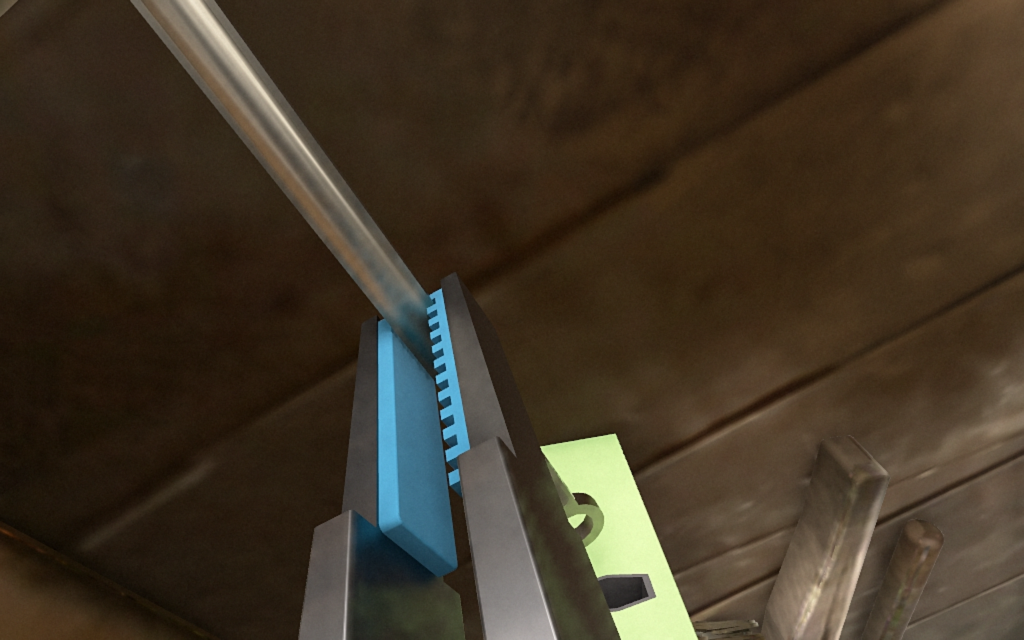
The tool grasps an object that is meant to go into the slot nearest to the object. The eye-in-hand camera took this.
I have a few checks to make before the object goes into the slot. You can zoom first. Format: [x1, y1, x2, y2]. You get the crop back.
[490, 440, 690, 640]
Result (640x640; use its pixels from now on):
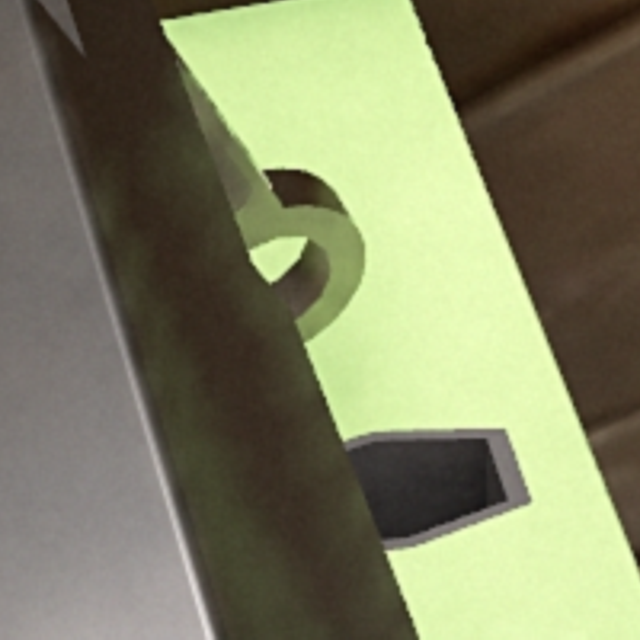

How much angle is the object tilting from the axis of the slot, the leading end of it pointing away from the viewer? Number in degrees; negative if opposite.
6.0

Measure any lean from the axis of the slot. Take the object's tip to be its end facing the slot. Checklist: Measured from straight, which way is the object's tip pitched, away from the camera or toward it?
The tip is pitched 6.0° away from the camera.

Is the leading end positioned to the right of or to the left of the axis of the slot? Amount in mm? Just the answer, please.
Left, 6.5 mm

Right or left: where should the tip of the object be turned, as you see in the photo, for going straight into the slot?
left

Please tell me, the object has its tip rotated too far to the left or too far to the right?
Too far to the right.

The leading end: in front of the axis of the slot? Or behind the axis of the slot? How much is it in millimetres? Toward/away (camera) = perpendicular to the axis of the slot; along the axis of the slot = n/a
Behind, 4.6 mm

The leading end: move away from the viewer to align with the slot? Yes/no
No

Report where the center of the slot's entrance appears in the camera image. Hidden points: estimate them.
(389,488)

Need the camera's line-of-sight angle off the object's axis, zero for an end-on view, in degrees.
37.0 degrees

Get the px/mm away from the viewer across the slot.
10.8

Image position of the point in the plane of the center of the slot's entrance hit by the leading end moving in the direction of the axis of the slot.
(312,441)

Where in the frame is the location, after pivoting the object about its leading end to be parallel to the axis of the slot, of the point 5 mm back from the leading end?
(298,280)

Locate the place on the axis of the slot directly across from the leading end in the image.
(383,364)
